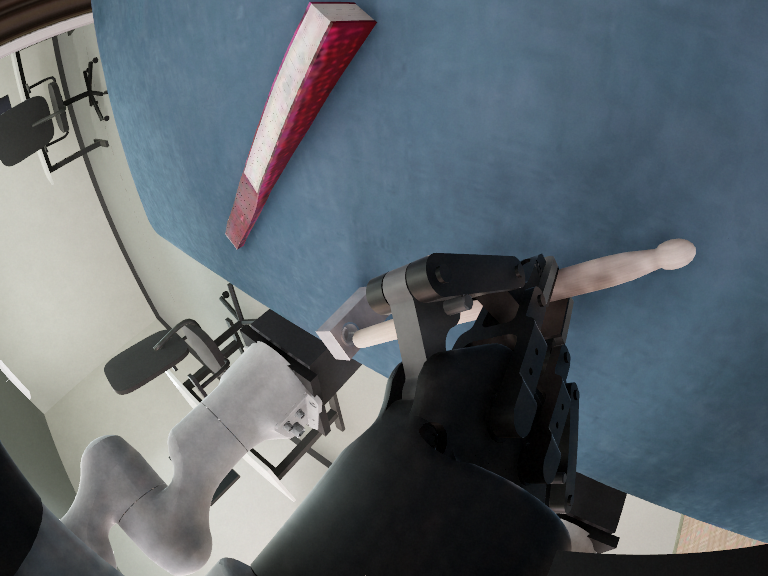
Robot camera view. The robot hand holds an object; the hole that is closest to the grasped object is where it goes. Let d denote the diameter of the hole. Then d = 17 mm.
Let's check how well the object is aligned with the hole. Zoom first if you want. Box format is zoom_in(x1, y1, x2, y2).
zoom_in(300, 290, 400, 390)
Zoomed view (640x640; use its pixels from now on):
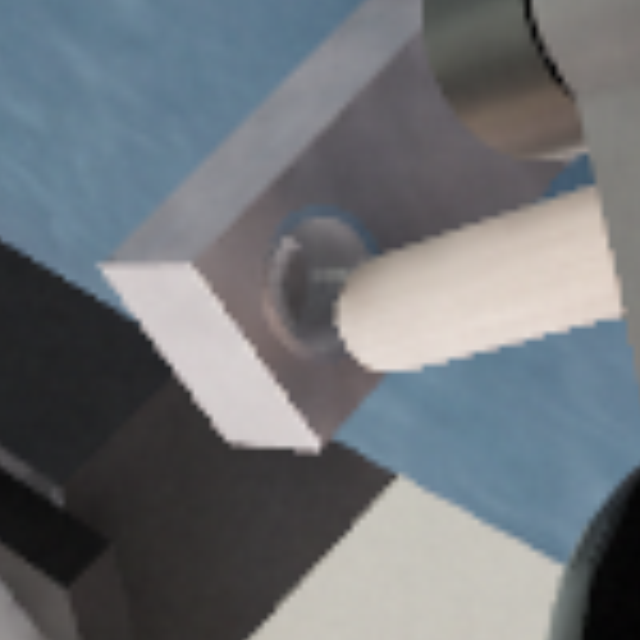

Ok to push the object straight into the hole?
No. Tilt the object's tail end 8° toward the bottom of the picture and 3° away from the viewer, pivoting on its leading end. Shift the object 4.4 mm toward the top of the picture and 4.0 mm toward the viewer. Then push it straight in.

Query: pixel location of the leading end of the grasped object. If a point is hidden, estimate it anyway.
[376, 318]

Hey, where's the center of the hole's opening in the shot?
[324, 283]

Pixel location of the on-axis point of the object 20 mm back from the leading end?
[473, 294]

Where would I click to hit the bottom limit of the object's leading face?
[381, 372]

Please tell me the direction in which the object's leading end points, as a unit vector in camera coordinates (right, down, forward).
[-0.64, 0.25, 0.73]

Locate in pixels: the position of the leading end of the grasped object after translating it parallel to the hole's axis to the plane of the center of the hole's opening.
[349, 317]

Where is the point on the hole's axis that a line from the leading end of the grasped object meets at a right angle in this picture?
[351, 283]
